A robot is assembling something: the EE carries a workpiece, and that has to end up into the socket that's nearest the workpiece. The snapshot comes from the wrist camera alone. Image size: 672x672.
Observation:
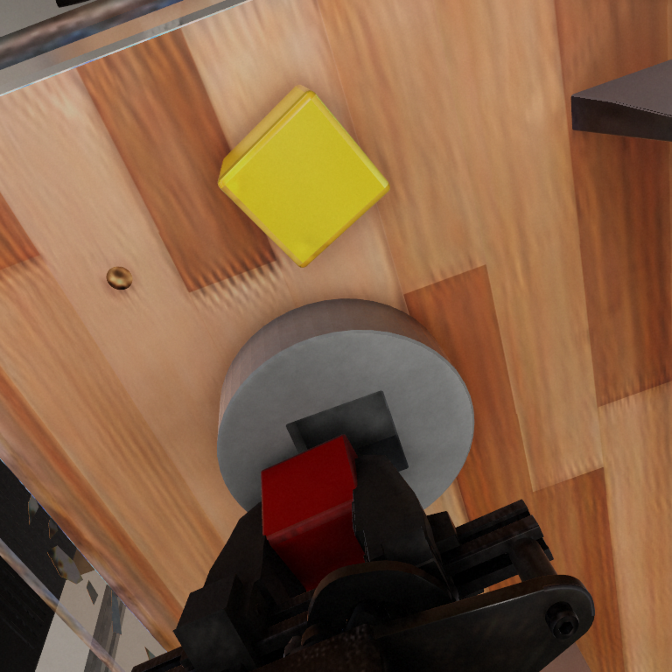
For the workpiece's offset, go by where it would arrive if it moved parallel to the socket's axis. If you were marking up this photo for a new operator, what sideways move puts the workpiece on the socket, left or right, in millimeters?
Right, 10.9 mm
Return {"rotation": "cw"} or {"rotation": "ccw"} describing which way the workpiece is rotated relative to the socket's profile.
{"rotation": "ccw"}
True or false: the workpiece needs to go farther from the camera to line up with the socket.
False
